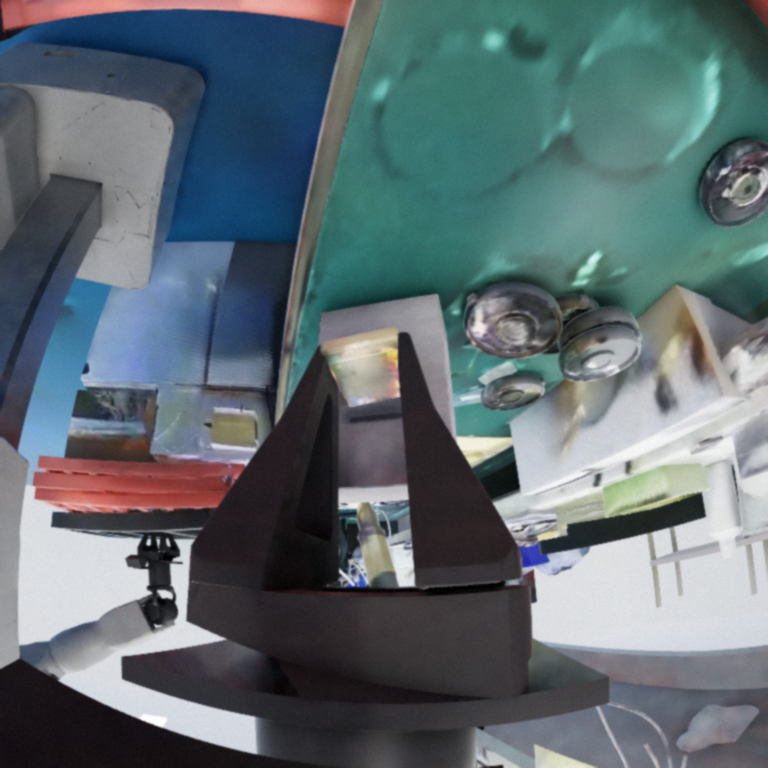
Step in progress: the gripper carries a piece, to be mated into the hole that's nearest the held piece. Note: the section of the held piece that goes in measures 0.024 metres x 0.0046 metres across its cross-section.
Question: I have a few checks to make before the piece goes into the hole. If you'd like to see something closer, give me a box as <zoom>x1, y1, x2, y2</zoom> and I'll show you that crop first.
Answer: <zoom>290, 300, 460, 470</zoom>
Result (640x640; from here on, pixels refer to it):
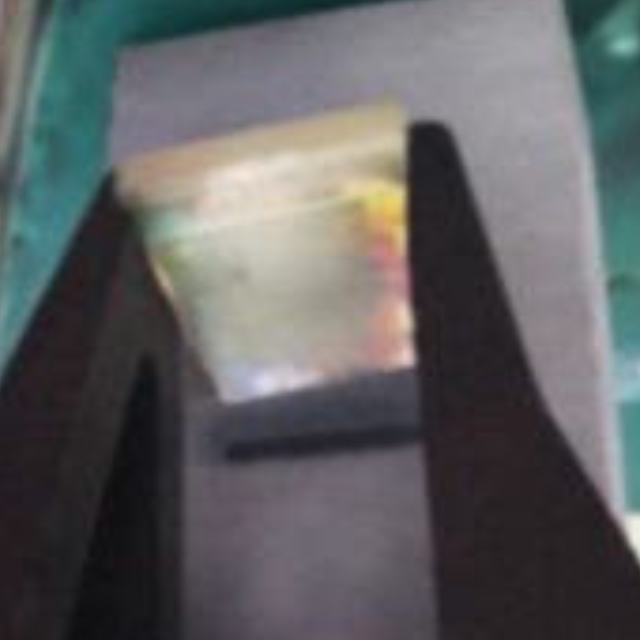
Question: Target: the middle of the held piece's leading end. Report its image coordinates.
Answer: x=339, y=365
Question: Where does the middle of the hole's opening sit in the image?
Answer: x=308, y=419
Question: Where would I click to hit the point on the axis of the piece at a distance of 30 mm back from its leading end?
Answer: x=265, y=172
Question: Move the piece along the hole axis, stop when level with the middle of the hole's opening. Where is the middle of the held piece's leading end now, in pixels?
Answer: x=356, y=390
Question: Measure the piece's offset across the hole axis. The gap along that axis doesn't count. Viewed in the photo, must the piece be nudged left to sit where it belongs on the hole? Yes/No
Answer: Yes
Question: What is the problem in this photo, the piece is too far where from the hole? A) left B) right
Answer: B
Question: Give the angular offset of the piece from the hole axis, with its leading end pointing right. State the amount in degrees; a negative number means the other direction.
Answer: -3
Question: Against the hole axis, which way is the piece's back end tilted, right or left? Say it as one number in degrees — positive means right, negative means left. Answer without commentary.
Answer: 3
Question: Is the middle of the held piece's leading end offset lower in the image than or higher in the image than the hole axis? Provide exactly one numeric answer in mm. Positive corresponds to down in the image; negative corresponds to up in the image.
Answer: -2.7
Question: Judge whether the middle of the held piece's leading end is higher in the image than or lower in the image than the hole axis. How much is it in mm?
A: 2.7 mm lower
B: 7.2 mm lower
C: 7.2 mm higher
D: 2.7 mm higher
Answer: D
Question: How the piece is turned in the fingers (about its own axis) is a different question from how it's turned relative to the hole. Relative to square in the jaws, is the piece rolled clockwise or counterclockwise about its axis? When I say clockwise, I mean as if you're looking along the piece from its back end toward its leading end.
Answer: counterclockwise
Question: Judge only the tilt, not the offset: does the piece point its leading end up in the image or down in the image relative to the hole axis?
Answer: down
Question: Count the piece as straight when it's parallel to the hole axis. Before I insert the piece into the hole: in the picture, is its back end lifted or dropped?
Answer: Lifted
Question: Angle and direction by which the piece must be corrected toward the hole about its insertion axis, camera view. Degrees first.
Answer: 7° clockwise
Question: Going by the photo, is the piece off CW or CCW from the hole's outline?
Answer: It's off 7° CCW.
